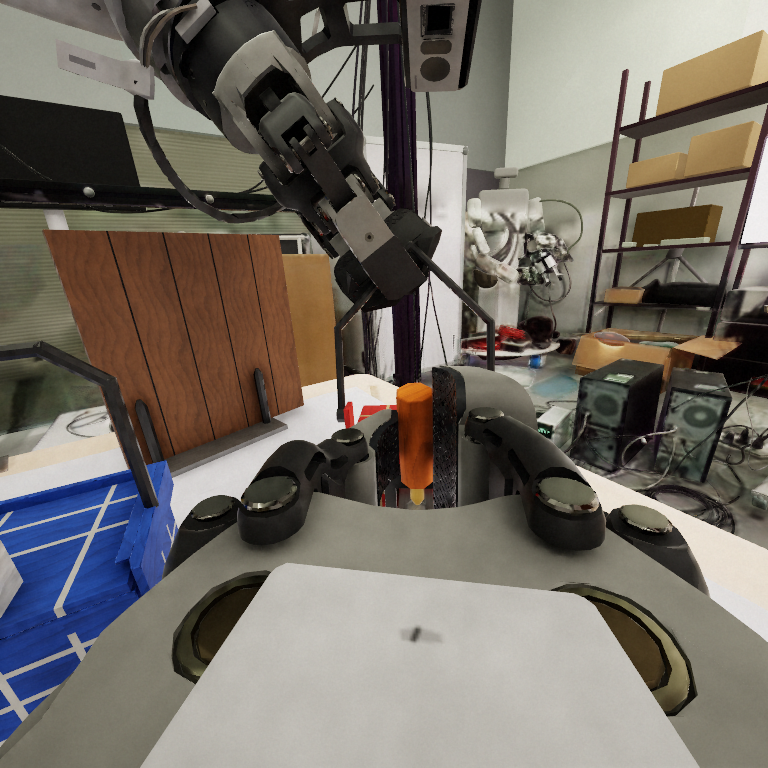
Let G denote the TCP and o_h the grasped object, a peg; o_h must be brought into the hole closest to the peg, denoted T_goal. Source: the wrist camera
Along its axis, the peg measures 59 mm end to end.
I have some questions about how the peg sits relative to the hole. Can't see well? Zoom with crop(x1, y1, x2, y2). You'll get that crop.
crop(370, 440, 480, 550)
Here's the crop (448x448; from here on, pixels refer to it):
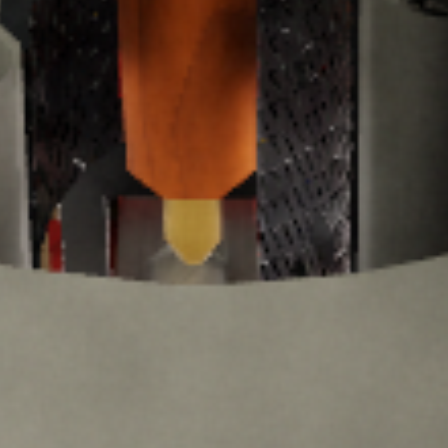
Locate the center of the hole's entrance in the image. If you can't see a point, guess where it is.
(187, 272)
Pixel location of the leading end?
(193, 254)
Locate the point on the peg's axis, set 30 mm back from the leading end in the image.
(187, 48)
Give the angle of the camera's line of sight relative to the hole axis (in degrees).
50°
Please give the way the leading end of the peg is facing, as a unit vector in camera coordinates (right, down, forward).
[0.07, 0.85, 0.51]
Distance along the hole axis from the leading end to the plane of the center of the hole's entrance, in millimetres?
2.0 mm
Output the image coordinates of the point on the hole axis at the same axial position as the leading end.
(186, 257)
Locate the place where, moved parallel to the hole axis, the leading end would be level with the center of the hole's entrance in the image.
(194, 268)
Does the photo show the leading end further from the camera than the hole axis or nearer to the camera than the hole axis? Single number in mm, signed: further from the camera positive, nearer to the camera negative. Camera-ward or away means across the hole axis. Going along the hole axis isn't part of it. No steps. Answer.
0.5
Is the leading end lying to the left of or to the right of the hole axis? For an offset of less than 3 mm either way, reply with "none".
none
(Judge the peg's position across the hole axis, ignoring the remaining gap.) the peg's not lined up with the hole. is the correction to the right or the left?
to the left
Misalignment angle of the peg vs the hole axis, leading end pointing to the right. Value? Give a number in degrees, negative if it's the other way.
0
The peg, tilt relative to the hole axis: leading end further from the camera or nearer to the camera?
further
